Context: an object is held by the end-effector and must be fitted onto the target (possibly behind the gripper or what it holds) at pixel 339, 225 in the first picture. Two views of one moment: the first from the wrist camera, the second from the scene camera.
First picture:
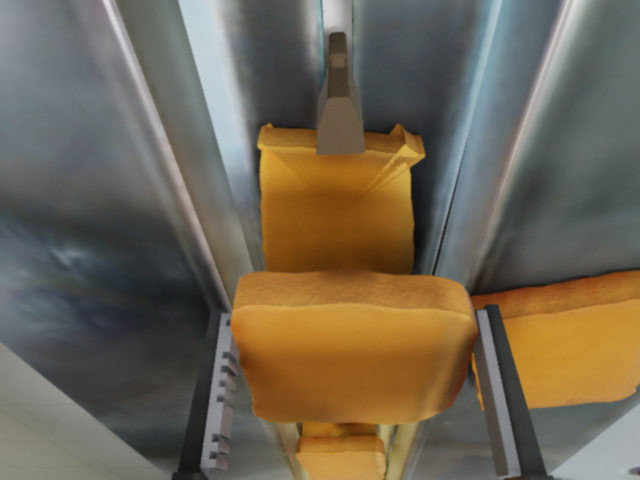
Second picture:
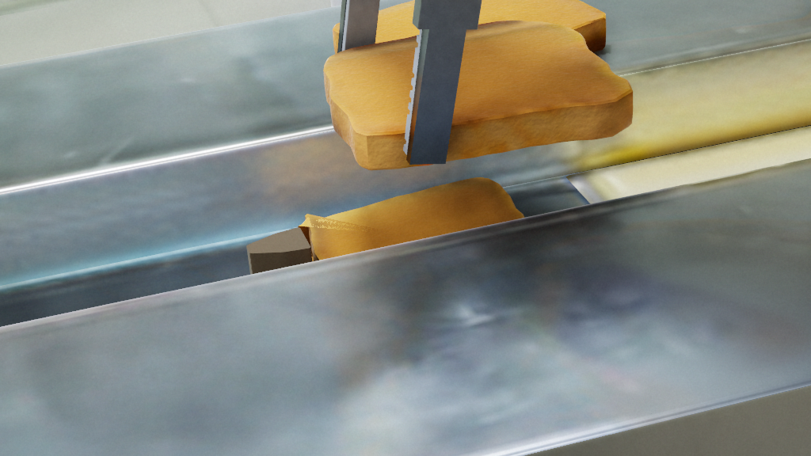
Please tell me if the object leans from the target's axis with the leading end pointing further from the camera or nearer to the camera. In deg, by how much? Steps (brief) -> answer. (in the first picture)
If it were straight, the object would be seen about 61° from end-on
It's seen about 62° from end-on
Its back end leans 62 - 61 = 1° further from the camera, so its leading end points nearer to the camera
=> 1° nearer
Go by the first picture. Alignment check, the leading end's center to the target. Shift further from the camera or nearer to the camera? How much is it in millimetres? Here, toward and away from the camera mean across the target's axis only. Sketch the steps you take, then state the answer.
The first picture: leading end at [352, 344], target at [339, 225]
The second picture: leading end at [468, 107], target at [418, 233]
Let g be the gap along the axis, d the offset away from the first picture's camera, and s the offset to the right in the first picture
s ≈ 4.0 mm
In the first picture it looks 44.7 mm out along the axis: 0.71 g + 0.71 d - 0.01 s = 44.7
In the second picture it looks 20.1 mm across the axis (right is positive): 0.96 d - 0.26 s = 20.1
Solving: g = 41.0 mm, d = 22.0 mm
=> 22.0 mm nearer
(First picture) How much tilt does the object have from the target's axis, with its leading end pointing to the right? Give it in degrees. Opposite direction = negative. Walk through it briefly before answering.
Leading end at [352, 344]
10 mm back along its center line: [352, 370]
If it were straight, that would be at [352, 369]
The difference has a component of 0.1 px to the right
At about 2.8 px/mm, that's 0.1 / 2.8 = 0.0 mm
Its back end leans asin(0.0 / 10) = 0° that way
=> 0
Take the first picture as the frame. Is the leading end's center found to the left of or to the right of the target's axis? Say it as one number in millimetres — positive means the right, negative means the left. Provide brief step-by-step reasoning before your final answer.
Leading end at [352, 344], target at [339, 225]
Gap along the axis ≈ 41.3 mm
Pushed straight on, it lands at [349, 260]
Its miss has a component of 9.4 px to the right
Scale that way ≈ 2.37 px/mm
Offset = 9.4 / 2.37 = 4.0 mm
=> 4.0
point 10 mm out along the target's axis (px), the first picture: [339, 243]
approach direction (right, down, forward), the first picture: [0.02, -0.73, 0.68]
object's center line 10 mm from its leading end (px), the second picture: [467, 80]
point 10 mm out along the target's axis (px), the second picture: [416, 207]
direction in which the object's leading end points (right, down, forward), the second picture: [0.06, 0.88, 0.47]
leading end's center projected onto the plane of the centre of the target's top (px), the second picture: [475, 215]
